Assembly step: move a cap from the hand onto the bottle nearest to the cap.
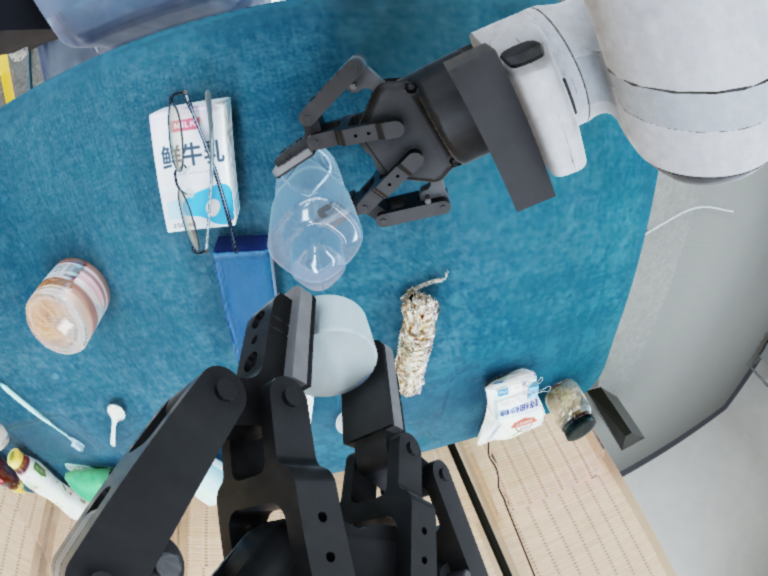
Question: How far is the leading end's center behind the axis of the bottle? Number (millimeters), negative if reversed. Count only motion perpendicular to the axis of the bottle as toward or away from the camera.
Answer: -7.5
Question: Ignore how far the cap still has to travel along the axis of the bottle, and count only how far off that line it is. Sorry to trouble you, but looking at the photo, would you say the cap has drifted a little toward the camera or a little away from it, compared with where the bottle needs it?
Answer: toward
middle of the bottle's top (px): [318, 268]
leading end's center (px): [323, 331]
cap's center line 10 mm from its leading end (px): [327, 350]
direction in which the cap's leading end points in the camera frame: [-0.24, -0.57, 0.79]
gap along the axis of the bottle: 58.0 mm
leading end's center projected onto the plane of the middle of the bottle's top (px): [313, 256]
